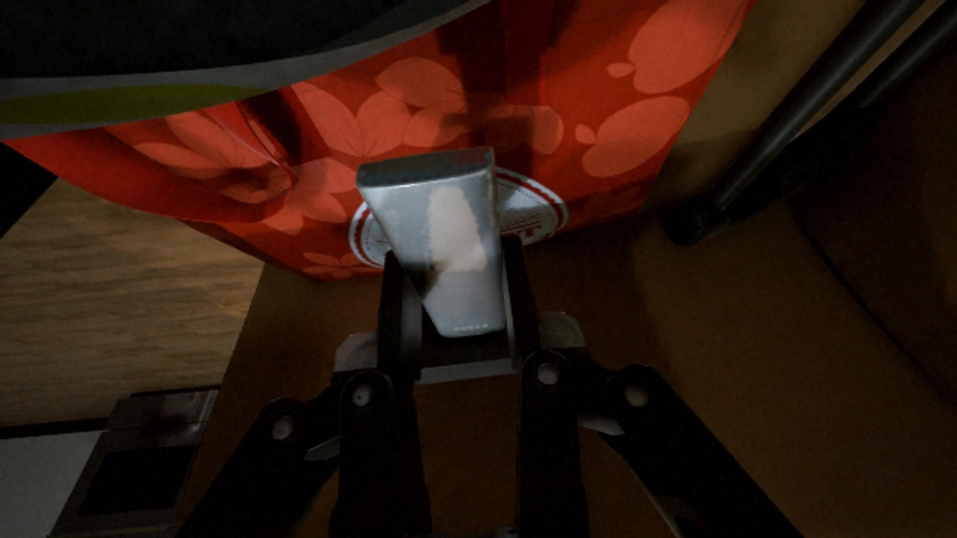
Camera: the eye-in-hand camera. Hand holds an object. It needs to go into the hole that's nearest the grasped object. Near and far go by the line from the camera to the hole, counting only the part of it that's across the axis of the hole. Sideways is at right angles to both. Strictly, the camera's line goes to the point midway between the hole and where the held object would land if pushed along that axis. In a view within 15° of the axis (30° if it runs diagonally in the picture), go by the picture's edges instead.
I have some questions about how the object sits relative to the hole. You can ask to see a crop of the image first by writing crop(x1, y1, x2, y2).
crop(330, 60, 640, 370)
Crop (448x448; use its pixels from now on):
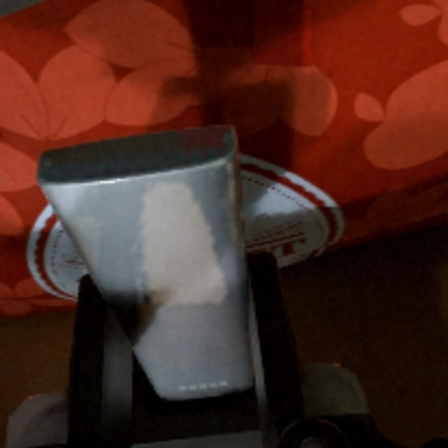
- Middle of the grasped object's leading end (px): (205, 382)
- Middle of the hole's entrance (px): (192, 394)
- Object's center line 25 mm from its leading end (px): (195, 348)
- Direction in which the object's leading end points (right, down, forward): [0.10, 0.53, 0.84]
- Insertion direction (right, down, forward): [0.11, 0.53, 0.84]
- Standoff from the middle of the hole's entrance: 1.7 mm
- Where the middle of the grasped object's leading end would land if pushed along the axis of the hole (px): (206, 385)
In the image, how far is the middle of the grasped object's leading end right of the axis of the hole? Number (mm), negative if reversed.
5.2
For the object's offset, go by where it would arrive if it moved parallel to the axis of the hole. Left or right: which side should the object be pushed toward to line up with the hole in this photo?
left
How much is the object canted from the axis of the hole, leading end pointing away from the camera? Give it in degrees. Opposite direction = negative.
1
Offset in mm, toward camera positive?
-1.4 mm
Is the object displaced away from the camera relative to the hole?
Yes
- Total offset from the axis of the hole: 5.4 mm
